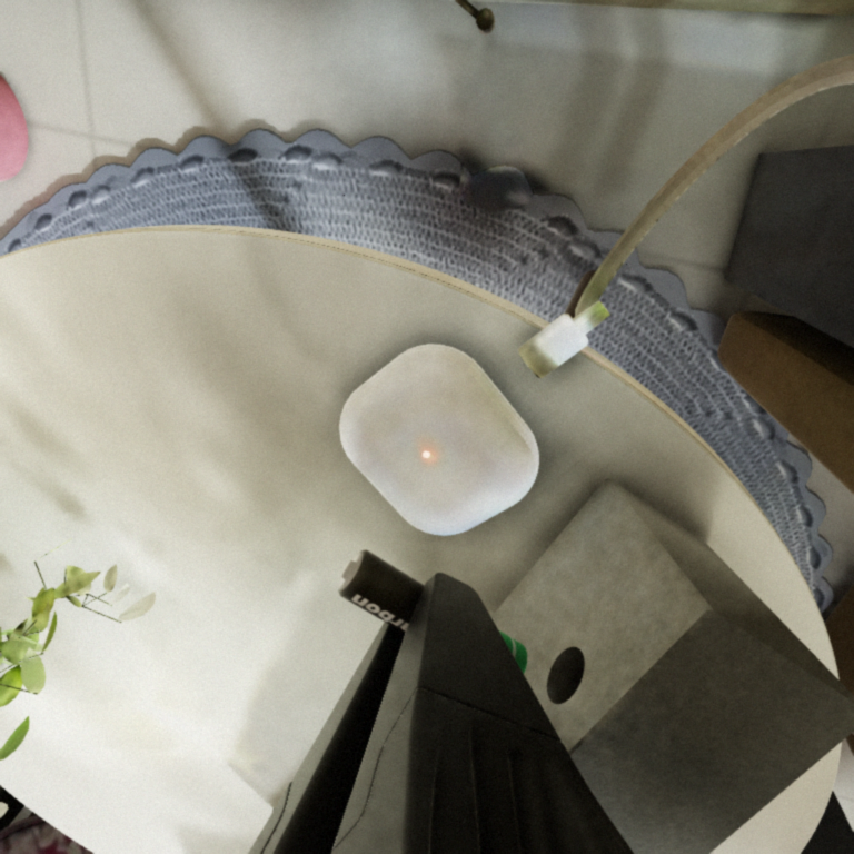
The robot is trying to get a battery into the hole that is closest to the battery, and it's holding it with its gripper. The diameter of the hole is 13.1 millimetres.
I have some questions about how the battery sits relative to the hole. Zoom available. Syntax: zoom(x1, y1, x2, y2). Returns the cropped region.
zoom(380, 540, 650, 810)
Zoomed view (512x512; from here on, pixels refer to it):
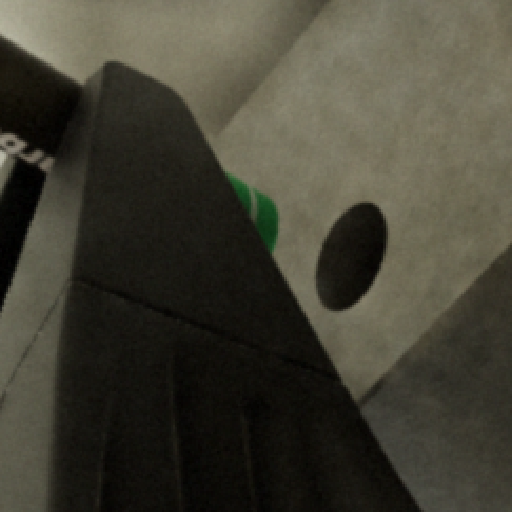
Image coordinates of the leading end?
x=252, y=240
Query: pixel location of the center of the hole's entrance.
x=350, y=255
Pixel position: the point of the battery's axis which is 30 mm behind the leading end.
x=44, y=117
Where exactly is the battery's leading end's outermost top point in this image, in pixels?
x=271, y=198
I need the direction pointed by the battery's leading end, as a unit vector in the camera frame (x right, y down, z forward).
[0.79, 0.56, 0.24]
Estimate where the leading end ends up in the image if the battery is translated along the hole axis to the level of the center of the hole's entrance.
x=338, y=293
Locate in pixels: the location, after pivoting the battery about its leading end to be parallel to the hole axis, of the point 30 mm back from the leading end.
x=36, y=108
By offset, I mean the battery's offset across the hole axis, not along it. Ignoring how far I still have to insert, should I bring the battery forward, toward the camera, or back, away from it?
I should bring it back.
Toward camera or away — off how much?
1.0 mm toward the camera.
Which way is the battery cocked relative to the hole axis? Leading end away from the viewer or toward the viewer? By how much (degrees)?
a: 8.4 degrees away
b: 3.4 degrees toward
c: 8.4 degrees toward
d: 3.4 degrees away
a
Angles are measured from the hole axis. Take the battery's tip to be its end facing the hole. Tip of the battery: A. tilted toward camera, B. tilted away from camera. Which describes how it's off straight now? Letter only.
B
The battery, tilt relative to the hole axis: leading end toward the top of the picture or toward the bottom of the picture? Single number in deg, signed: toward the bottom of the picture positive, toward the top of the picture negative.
-0.6
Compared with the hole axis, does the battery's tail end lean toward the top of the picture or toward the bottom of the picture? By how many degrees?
Down, 0.6 degrees
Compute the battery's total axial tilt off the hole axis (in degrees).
8.4 degrees
